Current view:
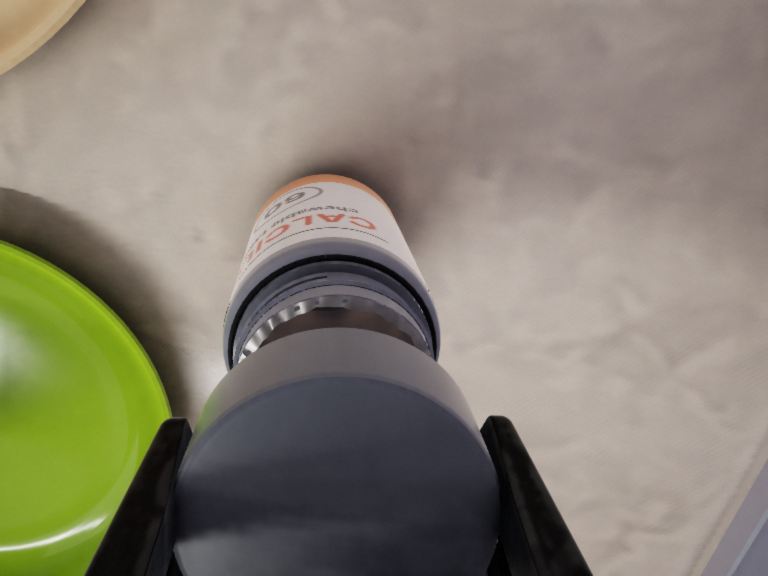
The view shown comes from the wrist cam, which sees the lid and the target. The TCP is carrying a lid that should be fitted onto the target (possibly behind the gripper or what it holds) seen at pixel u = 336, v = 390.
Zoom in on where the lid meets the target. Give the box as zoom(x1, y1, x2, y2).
zoom(130, 116, 590, 576)
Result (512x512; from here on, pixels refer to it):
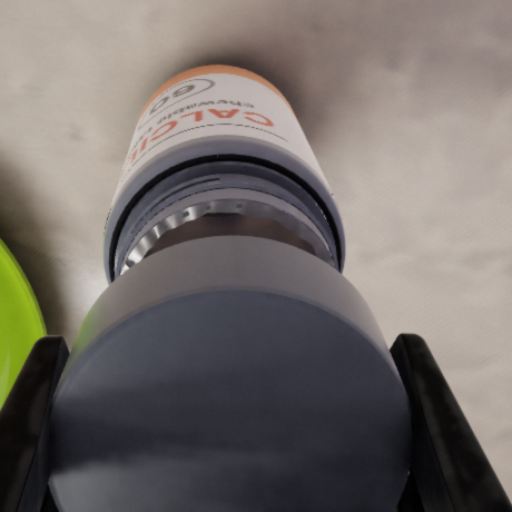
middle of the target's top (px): (230, 305)
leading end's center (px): (231, 384)
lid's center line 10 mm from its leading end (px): (231, 422)
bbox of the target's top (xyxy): [115, 201, 342, 400]
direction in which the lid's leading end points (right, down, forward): [-0.07, -0.29, 0.95]
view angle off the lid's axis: 31 deg
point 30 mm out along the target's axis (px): (237, 408)
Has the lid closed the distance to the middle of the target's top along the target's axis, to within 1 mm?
no
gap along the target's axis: 21 mm
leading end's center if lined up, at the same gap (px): (235, 373)
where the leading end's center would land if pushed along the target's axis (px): (227, 315)
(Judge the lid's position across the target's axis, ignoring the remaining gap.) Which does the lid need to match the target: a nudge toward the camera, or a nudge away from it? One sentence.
It needs a nudge toward the camera.
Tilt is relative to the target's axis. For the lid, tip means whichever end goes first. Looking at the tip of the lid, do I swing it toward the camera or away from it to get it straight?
Toward
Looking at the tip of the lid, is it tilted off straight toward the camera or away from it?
Away
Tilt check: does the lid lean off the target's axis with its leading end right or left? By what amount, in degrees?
1 deg right
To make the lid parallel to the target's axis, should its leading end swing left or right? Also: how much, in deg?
1 deg left
